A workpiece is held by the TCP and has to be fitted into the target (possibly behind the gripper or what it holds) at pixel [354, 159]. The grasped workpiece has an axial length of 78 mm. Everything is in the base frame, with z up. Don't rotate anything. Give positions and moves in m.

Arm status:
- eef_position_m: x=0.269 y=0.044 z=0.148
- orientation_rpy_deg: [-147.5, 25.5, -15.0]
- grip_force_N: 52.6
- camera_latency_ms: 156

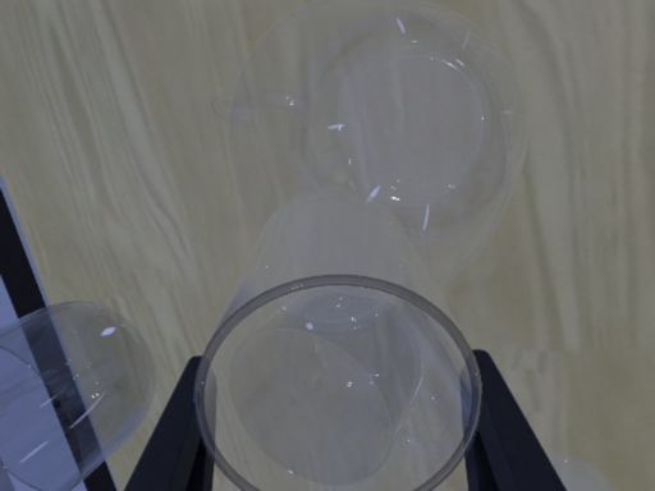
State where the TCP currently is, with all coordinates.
x=0.269 y=0.044 z=0.148
